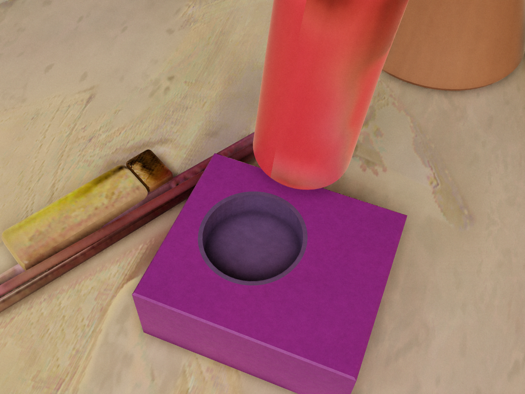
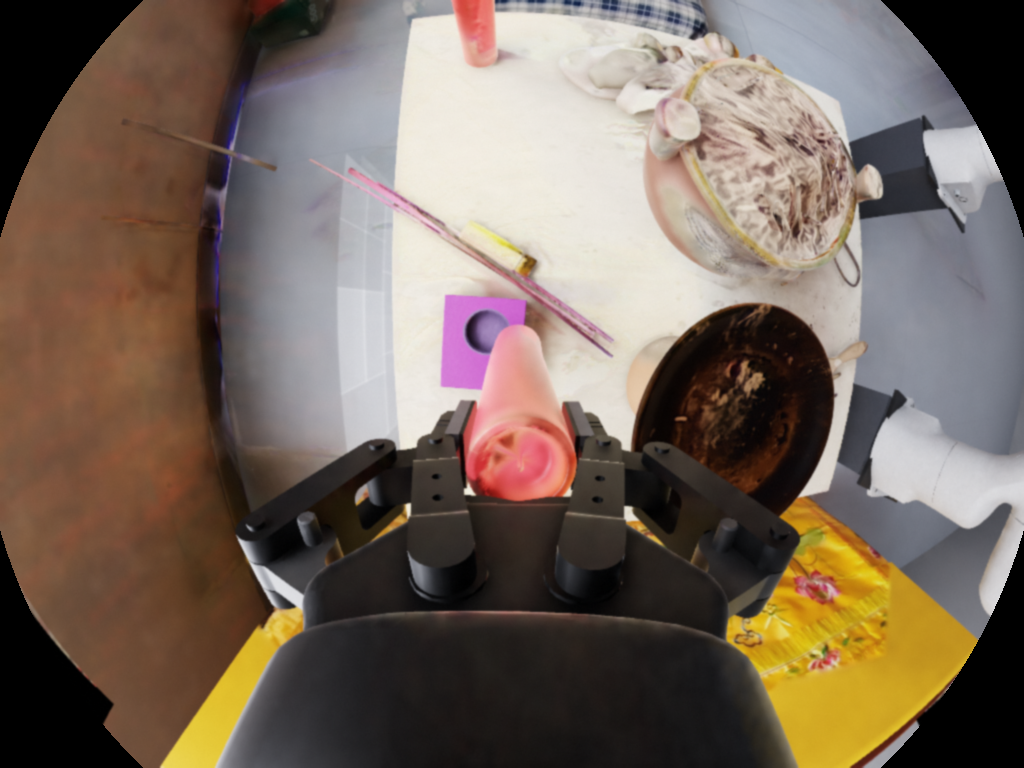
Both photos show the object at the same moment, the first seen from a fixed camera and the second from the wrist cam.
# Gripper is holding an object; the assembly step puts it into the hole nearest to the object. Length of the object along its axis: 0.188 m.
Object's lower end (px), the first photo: (301,150)
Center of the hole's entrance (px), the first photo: (253,235)
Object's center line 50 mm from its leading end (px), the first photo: (328,47)
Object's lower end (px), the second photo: (518,346)
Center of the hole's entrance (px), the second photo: (486,332)
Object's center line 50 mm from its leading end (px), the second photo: (518,361)
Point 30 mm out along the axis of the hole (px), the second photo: (484,335)
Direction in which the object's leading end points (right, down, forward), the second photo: [0.00, -0.30, 0.95]
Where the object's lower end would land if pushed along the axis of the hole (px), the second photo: (517,343)
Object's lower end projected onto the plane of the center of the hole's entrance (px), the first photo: (297,188)
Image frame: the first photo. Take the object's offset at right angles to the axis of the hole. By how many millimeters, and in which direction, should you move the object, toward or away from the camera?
24.0 mm toward the camera
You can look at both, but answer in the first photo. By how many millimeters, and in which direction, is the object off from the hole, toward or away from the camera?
24.0 mm away from the camera
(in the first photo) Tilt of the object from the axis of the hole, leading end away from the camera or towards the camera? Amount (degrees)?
Away, 1.4°
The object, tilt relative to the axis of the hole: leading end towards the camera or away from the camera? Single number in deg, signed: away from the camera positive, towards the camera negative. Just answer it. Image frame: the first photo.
1.4
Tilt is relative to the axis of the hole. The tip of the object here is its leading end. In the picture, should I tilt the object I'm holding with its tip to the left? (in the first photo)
No
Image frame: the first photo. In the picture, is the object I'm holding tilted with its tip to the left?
Yes
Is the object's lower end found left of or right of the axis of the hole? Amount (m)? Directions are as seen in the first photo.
Right, 0.0157 m
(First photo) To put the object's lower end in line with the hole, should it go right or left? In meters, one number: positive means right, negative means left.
-0.0157
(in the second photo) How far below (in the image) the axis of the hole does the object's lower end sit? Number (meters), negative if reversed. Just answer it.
0.0101
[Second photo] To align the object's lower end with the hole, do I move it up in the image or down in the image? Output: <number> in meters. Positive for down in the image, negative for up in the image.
-0.0101
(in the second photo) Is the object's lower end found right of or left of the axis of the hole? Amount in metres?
Right, 0.0268 m
